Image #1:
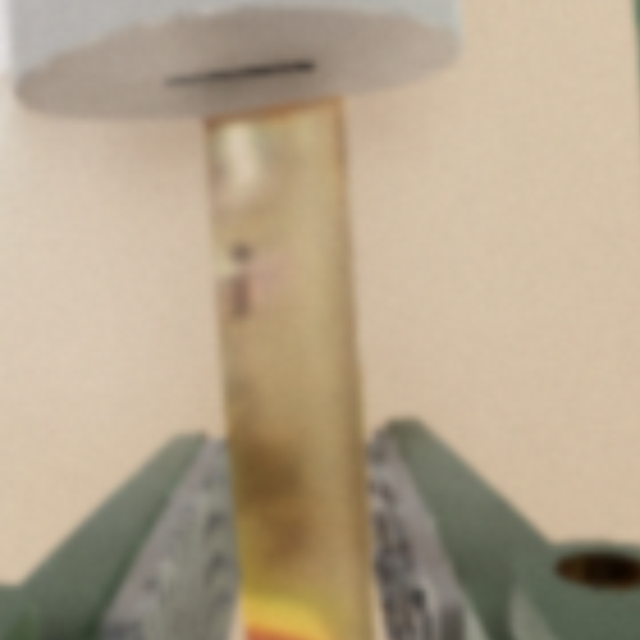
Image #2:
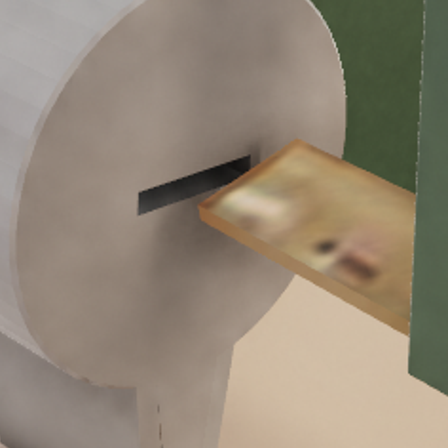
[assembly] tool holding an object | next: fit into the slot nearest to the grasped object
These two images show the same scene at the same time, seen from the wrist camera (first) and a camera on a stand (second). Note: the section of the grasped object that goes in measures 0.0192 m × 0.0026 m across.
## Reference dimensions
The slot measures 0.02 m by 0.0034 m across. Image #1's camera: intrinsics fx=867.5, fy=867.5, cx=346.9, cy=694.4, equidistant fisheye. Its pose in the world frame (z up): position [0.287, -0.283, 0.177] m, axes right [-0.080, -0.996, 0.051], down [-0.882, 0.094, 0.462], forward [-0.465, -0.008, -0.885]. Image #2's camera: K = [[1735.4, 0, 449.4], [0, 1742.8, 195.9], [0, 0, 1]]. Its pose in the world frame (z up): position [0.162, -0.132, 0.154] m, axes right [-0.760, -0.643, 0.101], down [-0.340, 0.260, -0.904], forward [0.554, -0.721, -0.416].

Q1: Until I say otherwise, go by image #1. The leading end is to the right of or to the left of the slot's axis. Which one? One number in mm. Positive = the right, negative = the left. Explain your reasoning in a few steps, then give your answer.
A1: Leading end at (273, 103), slot at (239, 73)
Gap along the axis ≈ 5.4 mm
Pushed straight in, it lands at (270, 66)
Its miss has a component of 31.9 px to the right
Scale that way ≈ 7.59 px/mm
Offset = 31.9 / 7.59 = 4.2 mm
Answer: 4.2
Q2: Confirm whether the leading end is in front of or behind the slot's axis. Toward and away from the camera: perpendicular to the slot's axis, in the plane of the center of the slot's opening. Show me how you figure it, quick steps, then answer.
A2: Image #1: leading end at (273, 103), slot at (239, 73)
Image #2: leading end at (247, 177), slot at (195, 184)
Let g be the gap along the axis, d the offset away from image #1's camera, and s the offset to the right in image #1
s ≈ 4.2 mm
In image #1 it looks 4.7 mm out along the axis: 0.97 g + 0.24 d = 4.7
In image #2 it looks -3.9 mm across the axis (down is positive): 0.84 d - 0.54 s = -3.9
Solving: g = 5.3 mm, d = -1.9 mm
Answer: in front
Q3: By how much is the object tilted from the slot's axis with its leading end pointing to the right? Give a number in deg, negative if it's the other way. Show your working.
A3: Leading end at (273, 103)
50 mm back along its center line: (299, 457)
If it were straight, that would be at (307, 457)
The difference has a component of 8.0 px to the left
At about 7.14 px/mm, that's 8.0 / 7.14 = 1.1 mm
Its tail end leans asin(1.1 / 50) = 1° that way, so its leading end points to the right
Answer: 1
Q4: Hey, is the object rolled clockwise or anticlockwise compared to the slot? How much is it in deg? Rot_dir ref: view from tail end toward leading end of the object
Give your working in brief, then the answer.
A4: Across its leading end, its midline runs from (206, 112) to (344, 96)
Matched to the slot, that would run from (202, 110) to (345, 99)
So it's rolled about 14° anticlockwise
Answer: anticlockwise, 14 degrees
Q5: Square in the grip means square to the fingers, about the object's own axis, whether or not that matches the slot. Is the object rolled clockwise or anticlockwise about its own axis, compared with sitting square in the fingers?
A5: anticlockwise
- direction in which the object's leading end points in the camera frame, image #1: [-0.06, -0.88, -0.47]
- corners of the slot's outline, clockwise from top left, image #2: (138, 192), (250, 154), (249, 177), (137, 216)
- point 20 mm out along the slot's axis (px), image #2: (302, 237)
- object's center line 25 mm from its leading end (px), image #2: (382, 246)
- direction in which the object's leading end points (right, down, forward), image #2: [-0.74, -0.35, 0.57]
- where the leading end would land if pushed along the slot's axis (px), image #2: (219, 163)
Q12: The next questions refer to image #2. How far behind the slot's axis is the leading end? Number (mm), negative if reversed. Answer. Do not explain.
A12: 2.6
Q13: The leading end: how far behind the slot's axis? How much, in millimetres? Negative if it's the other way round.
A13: 2.6
